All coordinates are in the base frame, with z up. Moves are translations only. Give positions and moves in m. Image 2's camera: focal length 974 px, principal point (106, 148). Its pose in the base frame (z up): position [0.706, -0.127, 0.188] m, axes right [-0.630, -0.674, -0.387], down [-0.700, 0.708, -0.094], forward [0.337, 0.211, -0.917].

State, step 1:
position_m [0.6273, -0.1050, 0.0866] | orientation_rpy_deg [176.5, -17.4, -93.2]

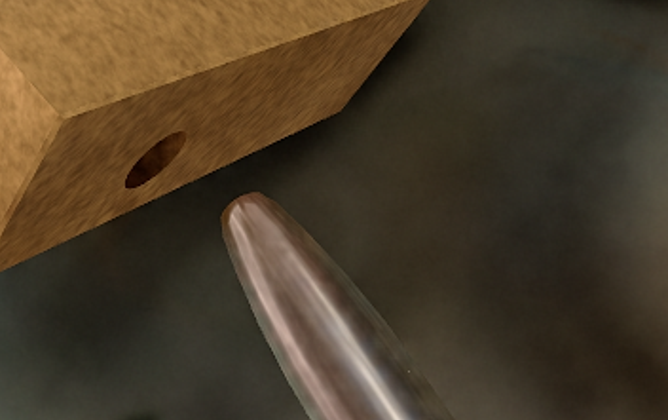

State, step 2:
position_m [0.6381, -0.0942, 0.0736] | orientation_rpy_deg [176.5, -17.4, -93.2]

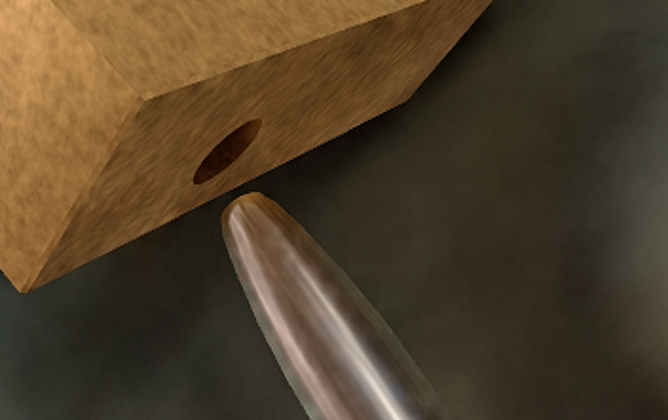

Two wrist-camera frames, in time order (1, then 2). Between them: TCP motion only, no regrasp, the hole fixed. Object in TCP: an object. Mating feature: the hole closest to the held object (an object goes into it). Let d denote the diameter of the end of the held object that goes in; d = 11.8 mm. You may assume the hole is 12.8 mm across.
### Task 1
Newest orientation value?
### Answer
[176.5, -17.4, -93.2]

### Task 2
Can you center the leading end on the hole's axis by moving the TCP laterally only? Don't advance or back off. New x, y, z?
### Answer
[0.6381, -0.0981, 0.0742]

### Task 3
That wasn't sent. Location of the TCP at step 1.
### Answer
[0.6273, -0.1050, 0.0866]
